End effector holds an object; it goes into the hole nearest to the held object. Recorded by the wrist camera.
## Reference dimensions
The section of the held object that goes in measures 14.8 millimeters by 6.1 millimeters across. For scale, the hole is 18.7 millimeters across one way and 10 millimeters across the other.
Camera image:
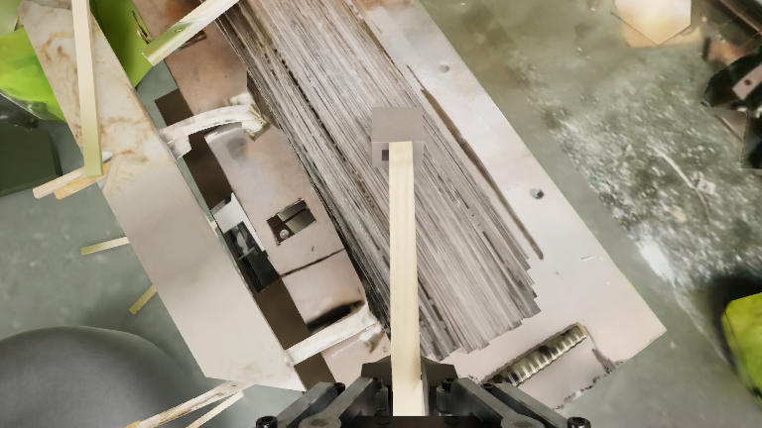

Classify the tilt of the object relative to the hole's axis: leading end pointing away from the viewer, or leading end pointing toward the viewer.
Toward
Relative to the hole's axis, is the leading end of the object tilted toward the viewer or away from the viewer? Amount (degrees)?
Toward, 12°
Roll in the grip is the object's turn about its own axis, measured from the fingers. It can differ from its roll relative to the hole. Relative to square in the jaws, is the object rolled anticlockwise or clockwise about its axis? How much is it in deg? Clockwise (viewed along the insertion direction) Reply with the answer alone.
Anticlockwise, 7°
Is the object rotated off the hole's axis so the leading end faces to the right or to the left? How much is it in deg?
Right, 1°
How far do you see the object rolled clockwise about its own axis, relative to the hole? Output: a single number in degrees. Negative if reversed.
-7
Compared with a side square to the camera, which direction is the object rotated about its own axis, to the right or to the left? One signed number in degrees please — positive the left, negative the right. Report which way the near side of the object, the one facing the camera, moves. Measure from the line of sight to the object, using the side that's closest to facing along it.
5
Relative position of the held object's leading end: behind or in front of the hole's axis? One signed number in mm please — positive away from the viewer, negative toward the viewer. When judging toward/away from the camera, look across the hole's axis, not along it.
-12.2
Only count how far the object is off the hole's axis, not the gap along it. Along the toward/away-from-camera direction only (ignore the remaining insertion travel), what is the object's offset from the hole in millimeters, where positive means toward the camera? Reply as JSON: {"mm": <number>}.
{"mm": 12.2}
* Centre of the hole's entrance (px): (395, 155)
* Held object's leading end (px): (400, 144)
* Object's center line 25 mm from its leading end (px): (401, 179)
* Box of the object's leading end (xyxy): [388, 140, 412, 148]
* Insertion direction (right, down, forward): [0.00, -0.79, 0.61]
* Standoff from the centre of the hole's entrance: 2.9 mm
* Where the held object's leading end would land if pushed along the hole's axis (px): (400, 141)
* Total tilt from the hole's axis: 12°
